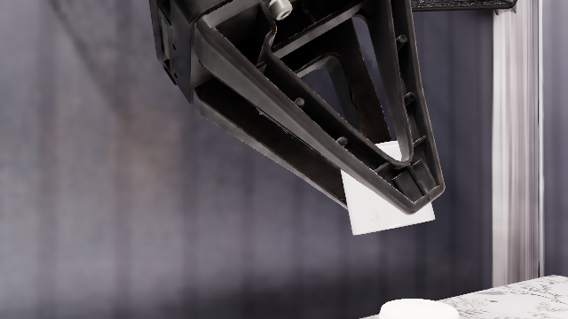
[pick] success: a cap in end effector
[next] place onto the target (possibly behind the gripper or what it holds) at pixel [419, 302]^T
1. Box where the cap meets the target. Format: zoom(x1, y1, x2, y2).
zoom(310, 139, 490, 319)
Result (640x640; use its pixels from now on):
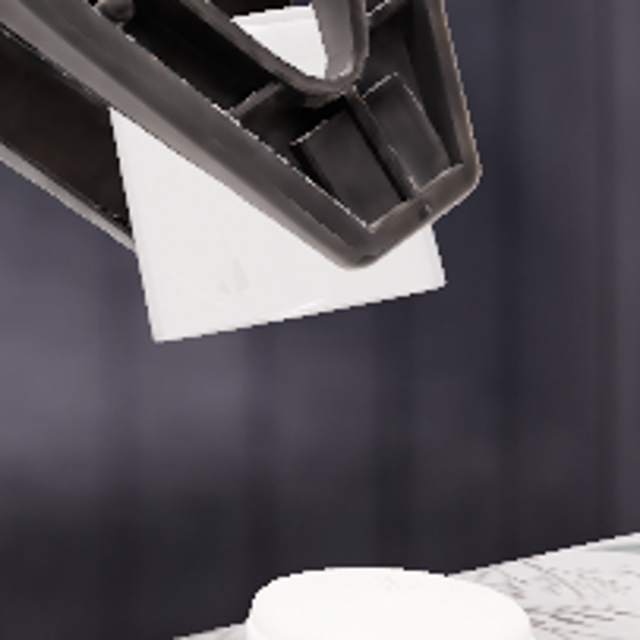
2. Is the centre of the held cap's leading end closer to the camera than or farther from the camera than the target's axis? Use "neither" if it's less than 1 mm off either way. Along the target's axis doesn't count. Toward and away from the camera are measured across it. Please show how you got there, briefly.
Lower end at (298, 314), target at (388, 582)
Gap along the axis ≈ 21.4 mm
Pushed straight on, it lands at (299, 554)
Its miss has a component of 23.3 px farther from the camera
Scale that way ≈ 2.98 px/mm
Offset = 23.3 / 2.98 = 7.8 mm
Answer: Farther
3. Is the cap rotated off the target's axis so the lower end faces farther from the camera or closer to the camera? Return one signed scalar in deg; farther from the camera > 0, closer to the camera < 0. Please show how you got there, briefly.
If it were straight, the cap would be seen about 83° from end-on
It's seen about 91° from end-on
Its back end leans 91 - 83 = 8° farther from the camera, so its lower end points closer to the camera
Answer: -8
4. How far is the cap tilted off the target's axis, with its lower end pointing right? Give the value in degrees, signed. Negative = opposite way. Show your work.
Lower end at (298, 314)
10 mm back along its center line: (273, 204)
If it were straight, that would be at (298, 201)
The difference has a component of 24.7 px left
At about 11.38 px/mm, that's 24.7 / 11.38 = 2.2 mm
Its back end leans asin(2.2 / 10) = 13° that way, so its lower end points right
Answer: +13
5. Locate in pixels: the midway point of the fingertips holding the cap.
(332, 232)
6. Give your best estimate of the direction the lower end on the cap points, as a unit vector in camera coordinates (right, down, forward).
[0.18, 0.97, -0.18]
